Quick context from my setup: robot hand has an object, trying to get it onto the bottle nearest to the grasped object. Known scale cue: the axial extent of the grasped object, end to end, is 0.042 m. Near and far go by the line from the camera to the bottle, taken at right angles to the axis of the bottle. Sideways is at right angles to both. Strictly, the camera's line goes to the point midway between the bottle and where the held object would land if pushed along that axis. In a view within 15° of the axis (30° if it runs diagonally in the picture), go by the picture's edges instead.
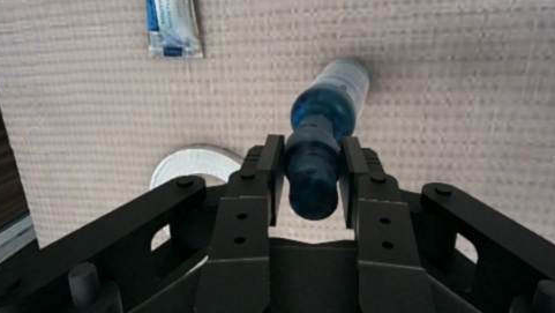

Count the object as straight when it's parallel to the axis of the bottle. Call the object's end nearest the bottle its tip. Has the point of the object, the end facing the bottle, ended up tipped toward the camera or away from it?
Away from it
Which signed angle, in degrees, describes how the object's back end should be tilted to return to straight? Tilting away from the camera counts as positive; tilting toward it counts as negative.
+6°
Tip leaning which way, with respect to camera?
Away from the camera.
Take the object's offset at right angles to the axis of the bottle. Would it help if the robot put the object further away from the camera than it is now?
Yes
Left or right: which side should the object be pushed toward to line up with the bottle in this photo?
left
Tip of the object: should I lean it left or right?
Right.
